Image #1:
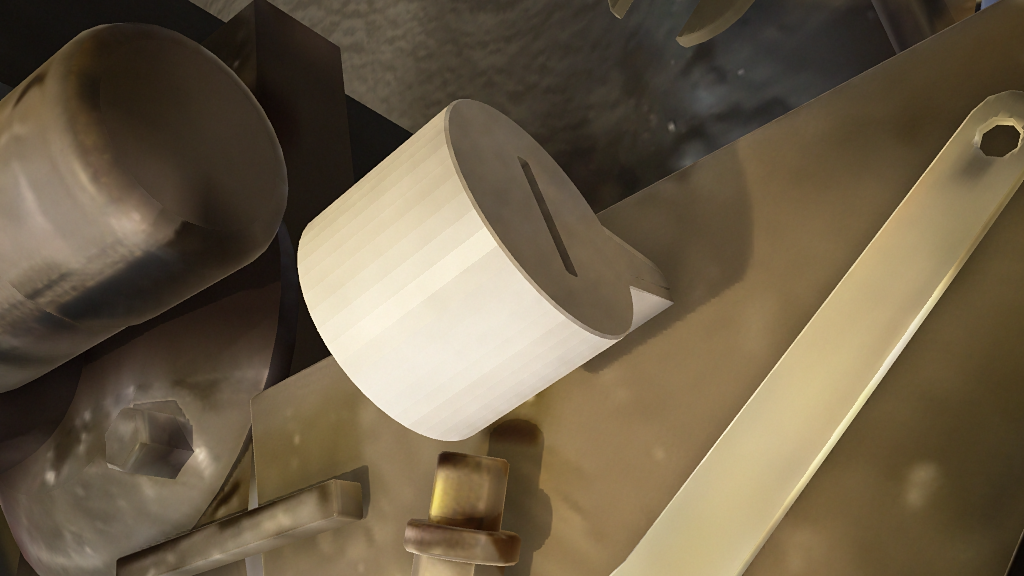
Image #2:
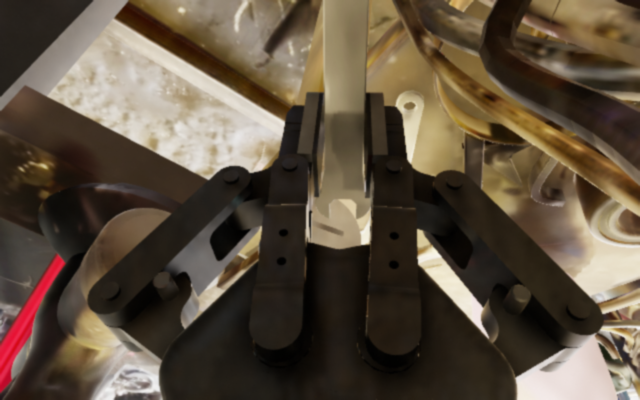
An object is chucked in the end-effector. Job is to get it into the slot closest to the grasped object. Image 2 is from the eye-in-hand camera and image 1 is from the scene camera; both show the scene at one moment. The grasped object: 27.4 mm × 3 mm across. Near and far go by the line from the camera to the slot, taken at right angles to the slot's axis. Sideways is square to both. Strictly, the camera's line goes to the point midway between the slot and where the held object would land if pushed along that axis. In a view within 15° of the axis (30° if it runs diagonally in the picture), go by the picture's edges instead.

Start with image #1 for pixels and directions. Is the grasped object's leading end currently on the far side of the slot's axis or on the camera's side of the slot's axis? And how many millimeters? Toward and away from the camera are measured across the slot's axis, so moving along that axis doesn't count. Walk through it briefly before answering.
Image #1: leading end at (647, 28), slot at (546, 214)
Image #2: leading end at (342, 217), slot at (322, 226)
Let g be the gap along the axis, d the offset away from image #1's camera, and s the offset downward in image #1
s ≈ -14.6 mm
In image #1 it looks 30.3 mm out along the axis: 0.95 g + 0.32 d + 0.01 s = 30.3
In image #2 it looks 4.8 mm across the axis (right is positive): -0.91 d + 0.42 s = 4.8
Solving: g = 36.1 mm, d = -12.0 mm
Answer: camera's side, 12.0 mm
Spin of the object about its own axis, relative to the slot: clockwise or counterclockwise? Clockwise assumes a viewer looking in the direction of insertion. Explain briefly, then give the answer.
Across its leading end, its midline runs from (605, 10) to (692, 48)
Matched to the slot, that would run from (606, 11) to (691, 47)
So it's rolled about 2° counterclockwise
Answer: counterclockwise
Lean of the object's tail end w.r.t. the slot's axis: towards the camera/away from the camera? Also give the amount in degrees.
away, 19 deg
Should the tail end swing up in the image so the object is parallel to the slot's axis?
no
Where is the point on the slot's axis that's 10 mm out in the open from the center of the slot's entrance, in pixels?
(588, 183)
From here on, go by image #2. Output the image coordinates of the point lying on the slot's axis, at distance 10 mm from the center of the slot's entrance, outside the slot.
(329, 217)
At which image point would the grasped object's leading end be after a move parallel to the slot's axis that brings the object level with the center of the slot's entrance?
(313, 250)
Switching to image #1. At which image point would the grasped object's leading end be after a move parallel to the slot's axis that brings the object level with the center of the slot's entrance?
(479, 163)
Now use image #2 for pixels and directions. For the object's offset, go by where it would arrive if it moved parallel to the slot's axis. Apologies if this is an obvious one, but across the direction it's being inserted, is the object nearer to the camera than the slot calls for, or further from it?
nearer
